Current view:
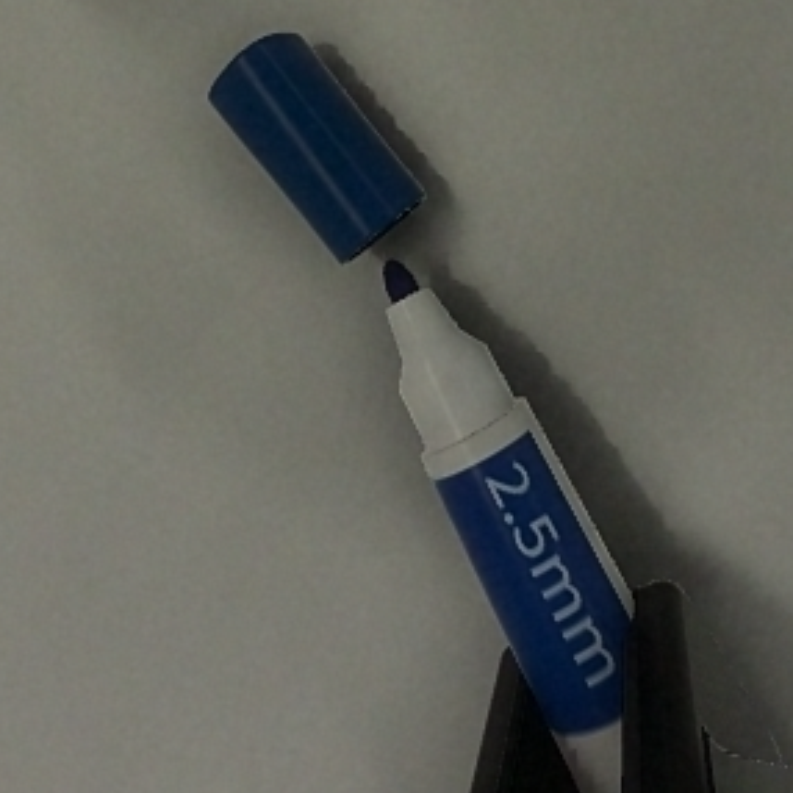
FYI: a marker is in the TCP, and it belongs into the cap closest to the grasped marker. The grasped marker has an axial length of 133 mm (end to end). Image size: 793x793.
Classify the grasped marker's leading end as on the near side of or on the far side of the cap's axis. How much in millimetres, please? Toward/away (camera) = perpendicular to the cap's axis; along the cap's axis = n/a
Unclear from this view: probably between 23.0 mm to the near side and 5.0 mm to the far side. I'd look again from closer, or from another side.

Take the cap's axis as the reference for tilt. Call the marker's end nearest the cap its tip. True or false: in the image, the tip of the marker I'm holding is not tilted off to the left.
True

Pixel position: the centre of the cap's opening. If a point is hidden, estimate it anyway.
[385, 230]

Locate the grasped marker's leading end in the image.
[388, 259]

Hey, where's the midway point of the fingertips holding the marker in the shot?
[632, 693]

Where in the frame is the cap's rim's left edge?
[348, 261]

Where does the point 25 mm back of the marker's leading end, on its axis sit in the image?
[476, 433]

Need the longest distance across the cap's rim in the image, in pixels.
96

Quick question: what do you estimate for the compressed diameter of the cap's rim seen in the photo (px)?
6

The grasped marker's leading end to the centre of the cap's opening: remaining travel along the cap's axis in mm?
3.4 mm

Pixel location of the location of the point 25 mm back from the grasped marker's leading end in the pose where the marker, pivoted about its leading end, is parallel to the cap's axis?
[504, 408]

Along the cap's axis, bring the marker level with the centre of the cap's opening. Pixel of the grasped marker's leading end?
[373, 240]
